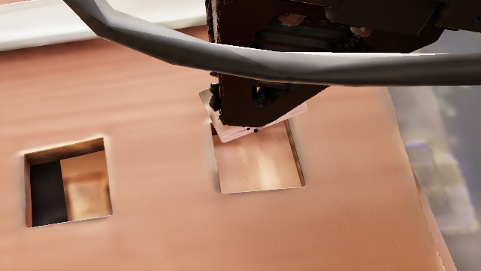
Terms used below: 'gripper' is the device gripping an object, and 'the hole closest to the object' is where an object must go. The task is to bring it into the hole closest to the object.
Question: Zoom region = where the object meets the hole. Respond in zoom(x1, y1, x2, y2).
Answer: zoom(160, 50, 370, 260)
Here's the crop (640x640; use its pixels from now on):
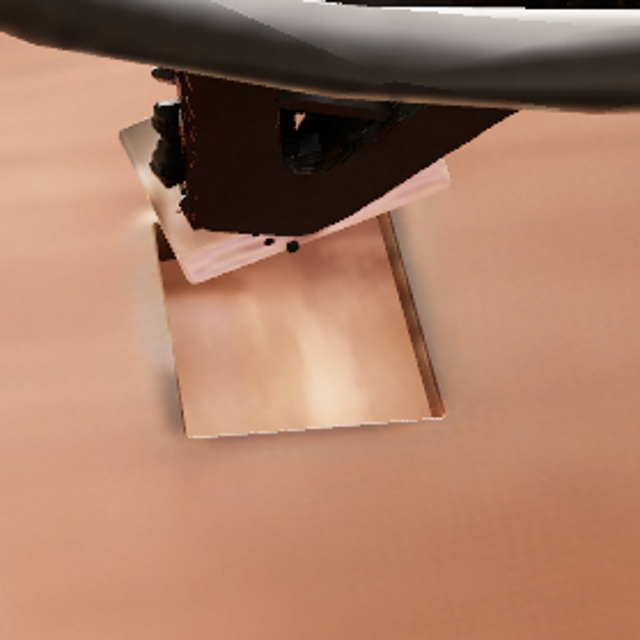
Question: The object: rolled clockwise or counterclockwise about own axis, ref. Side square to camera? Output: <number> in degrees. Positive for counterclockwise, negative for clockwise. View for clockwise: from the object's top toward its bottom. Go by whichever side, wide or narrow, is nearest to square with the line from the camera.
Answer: 2
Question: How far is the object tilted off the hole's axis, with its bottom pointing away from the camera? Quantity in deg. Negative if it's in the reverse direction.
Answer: -1
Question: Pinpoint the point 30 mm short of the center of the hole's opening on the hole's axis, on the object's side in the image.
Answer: [283, 165]
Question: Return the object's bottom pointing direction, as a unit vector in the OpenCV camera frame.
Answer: [0.24, 0.57, 0.78]
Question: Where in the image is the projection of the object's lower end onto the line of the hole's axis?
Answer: [283, 173]
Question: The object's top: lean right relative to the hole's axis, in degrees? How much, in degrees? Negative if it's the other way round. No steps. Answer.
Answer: -12
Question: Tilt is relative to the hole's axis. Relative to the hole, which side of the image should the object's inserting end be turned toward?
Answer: Left
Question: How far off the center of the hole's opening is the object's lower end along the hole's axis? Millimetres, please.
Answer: 28.5 mm
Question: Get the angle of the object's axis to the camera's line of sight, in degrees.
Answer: 40°
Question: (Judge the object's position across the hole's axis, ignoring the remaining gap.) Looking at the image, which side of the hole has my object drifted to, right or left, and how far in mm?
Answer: Right, 0.7 mm
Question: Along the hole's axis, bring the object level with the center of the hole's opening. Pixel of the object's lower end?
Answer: [294, 312]
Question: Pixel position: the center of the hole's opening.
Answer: [288, 312]
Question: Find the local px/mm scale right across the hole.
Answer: 8.1
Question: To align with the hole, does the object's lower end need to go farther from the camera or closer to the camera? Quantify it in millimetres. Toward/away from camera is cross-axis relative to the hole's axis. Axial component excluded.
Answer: farther, 0.1 mm
